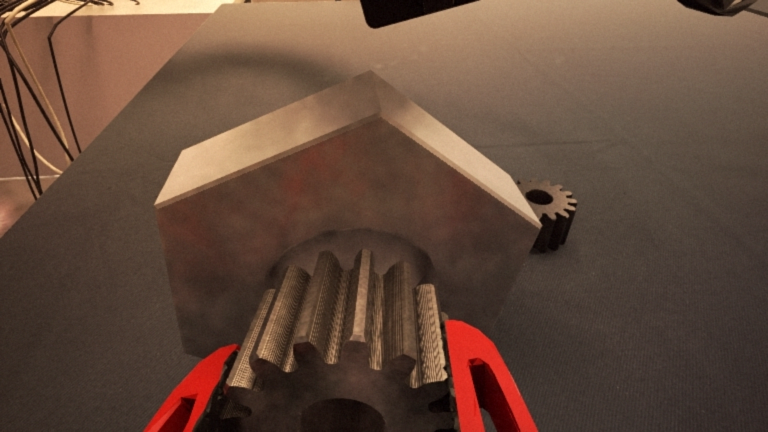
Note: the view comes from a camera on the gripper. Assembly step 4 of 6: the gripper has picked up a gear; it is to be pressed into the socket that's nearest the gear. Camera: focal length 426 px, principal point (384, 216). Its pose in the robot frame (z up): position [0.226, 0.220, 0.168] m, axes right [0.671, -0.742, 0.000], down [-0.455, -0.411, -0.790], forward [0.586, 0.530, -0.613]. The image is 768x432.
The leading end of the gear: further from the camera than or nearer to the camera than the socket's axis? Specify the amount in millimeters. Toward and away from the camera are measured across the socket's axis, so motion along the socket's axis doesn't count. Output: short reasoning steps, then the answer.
Leading end at (353, 327), socket at (352, 295)
Gap along the axis ≈ 12.7 mm
Pushed straight in, it lands at (350, 285)
Its miss has a component of 9.8 px nearer to the camera
Scale that way ≈ 2.74 px/mm
Offset = 9.8 / 2.74 = 3.6 mm
Answer: nearer, 3.6 mm
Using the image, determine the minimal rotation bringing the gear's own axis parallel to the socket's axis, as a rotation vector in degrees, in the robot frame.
[8, -7, 8]
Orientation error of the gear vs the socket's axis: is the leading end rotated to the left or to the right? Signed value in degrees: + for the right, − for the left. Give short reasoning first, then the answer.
Leading end at (353, 327)
20 mm back along its center line: (345, 402)
If it were straight, that would be at (360, 414)
The difference has a component of 14.1 px to the left
At about 5.45 px/mm, that's 14.1 / 5.45 = 2.6 mm
Its rear end leans asin(2.6 / 20) = 7° that way, so its leading end points to the right
Answer: 7
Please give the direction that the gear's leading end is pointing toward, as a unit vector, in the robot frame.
[0.74, 0.65, -0.18]
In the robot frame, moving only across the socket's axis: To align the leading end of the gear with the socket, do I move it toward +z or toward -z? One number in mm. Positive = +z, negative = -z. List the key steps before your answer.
Move to the right ≈ 0.2 mm, along [0.75, -0.66, 0.01]
Move further from the camera ≈ 3.6 mm, along [0.00, 0.00, -1.00]
z: 0.2 × 0.01 + 3.6 × -1.0 = -3.6 mm
Answer: -3.6
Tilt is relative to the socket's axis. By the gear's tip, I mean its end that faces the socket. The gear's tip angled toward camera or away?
away
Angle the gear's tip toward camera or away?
toward
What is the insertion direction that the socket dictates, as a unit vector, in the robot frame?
[0.66, 0.75, 0.00]
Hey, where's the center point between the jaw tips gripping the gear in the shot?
(340, 335)
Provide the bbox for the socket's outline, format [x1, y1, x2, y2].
[261, 227, 438, 347]
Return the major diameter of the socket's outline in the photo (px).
177 px
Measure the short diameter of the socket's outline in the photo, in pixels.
119 px
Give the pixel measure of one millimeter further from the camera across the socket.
2.7
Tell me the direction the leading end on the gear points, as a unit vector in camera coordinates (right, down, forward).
[0.02, -0.46, 0.89]
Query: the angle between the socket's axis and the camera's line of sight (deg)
48°
